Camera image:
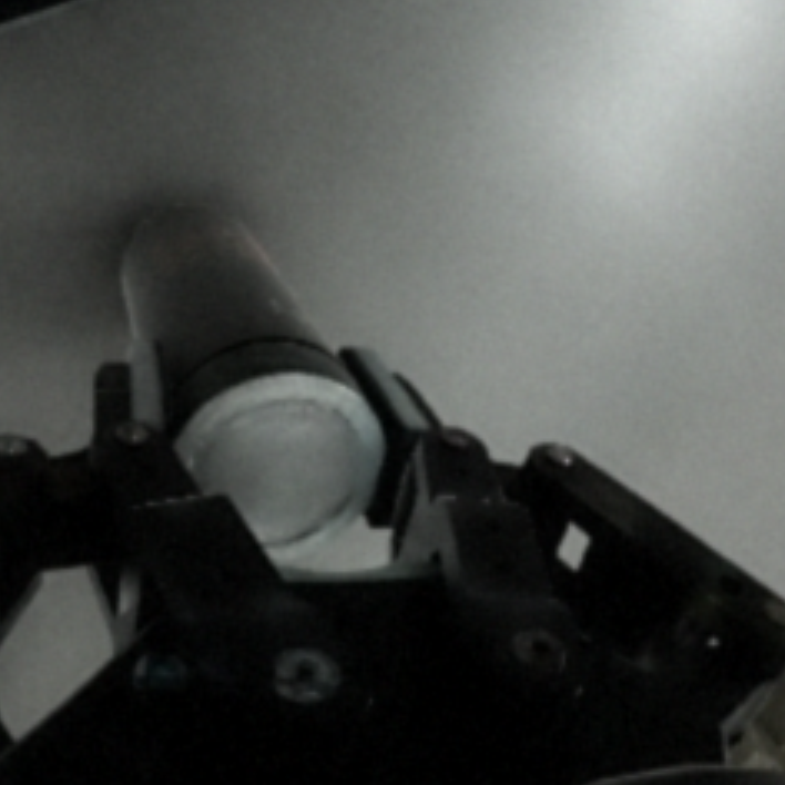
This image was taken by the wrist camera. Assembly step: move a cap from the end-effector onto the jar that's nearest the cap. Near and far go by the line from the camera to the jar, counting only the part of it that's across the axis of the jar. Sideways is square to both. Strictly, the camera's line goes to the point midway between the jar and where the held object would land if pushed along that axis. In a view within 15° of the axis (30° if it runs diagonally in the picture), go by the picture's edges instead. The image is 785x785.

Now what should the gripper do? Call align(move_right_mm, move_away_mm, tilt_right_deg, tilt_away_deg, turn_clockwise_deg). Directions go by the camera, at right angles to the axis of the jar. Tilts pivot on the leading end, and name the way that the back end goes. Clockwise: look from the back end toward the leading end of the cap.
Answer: align(0.4, 0.2, 1, 1, 0)
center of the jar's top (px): (261, 431)
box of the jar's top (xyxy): [158, 336, 359, 514]
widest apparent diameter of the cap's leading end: 213 px
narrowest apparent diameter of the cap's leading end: 173 px
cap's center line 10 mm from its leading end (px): (273, 468)
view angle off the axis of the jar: 35°
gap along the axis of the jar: 2.9 mm
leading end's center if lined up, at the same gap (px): (264, 439)
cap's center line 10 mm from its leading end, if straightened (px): (274, 468)
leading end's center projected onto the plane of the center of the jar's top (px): (259, 431)
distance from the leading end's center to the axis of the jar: 0.5 mm
